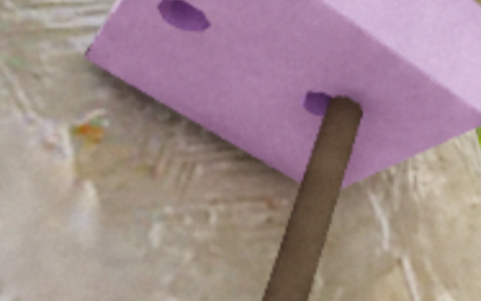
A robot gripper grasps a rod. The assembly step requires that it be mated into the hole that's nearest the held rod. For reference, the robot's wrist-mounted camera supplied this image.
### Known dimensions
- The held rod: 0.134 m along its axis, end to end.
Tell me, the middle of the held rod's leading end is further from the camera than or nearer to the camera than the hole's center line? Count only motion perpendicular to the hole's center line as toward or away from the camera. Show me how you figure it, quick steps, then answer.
Leading end at [345, 107], hole at [323, 106]
Gap along the axis ≈ 1.3 mm
Pushed straight in, it lands at [346, 103]
Its miss has a component of 9.0 px nearer to the camera
Scale that way ≈ 1.62 px/mm
Offset = 9.0 / 1.62 = 5.6 mm
=> nearer
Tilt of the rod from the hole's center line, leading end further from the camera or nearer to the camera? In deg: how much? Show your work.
If it were straight, the rod would be seen about 56° from end-on
It's seen about 48° from end-on
Its back end leans 56 - 48 = 8° nearer to the camera, so its leading end points further from the camera
=> 8° further
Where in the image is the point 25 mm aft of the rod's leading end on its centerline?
[328, 162]
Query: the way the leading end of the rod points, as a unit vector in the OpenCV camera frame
[0.26, -0.74, 0.62]
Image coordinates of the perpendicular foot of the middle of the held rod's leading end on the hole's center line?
[322, 109]
